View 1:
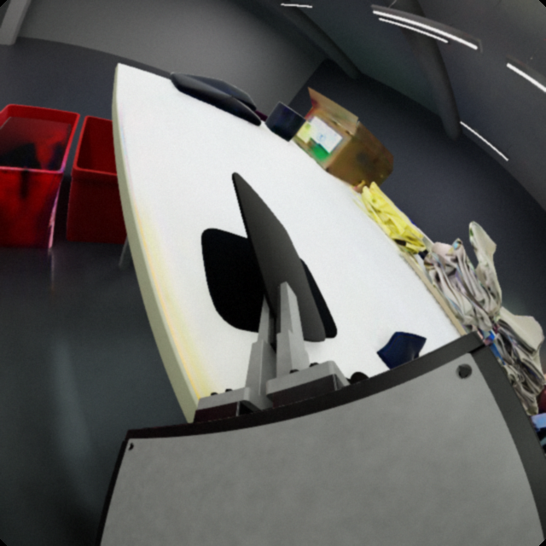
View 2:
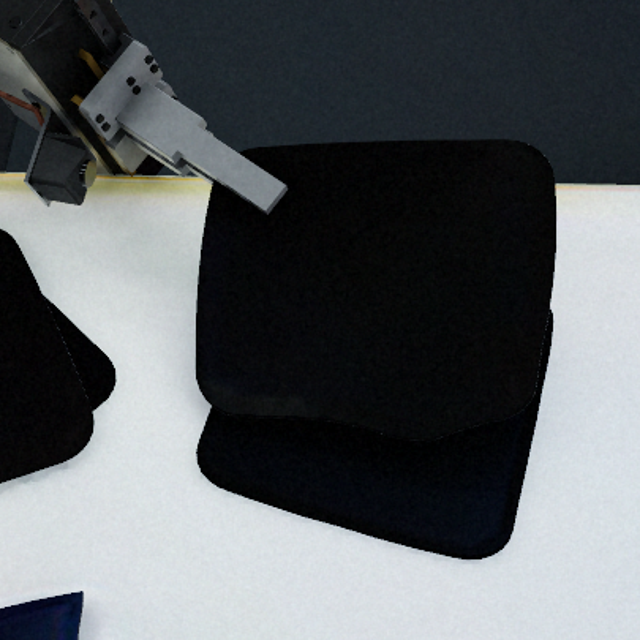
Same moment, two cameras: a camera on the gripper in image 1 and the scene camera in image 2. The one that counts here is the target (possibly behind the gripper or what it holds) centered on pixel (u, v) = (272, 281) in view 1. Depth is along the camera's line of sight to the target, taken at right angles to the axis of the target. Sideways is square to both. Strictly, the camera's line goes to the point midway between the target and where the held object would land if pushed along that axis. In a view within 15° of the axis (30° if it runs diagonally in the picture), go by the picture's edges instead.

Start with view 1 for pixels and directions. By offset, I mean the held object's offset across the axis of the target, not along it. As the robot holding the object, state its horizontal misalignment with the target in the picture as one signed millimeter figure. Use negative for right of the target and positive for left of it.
+4.0 mm
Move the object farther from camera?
Yes
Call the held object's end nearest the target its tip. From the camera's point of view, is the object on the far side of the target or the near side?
The near side
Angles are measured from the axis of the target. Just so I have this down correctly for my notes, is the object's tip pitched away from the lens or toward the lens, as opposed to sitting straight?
Toward
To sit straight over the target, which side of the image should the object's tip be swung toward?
Right
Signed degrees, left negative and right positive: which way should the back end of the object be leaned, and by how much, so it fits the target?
-22°
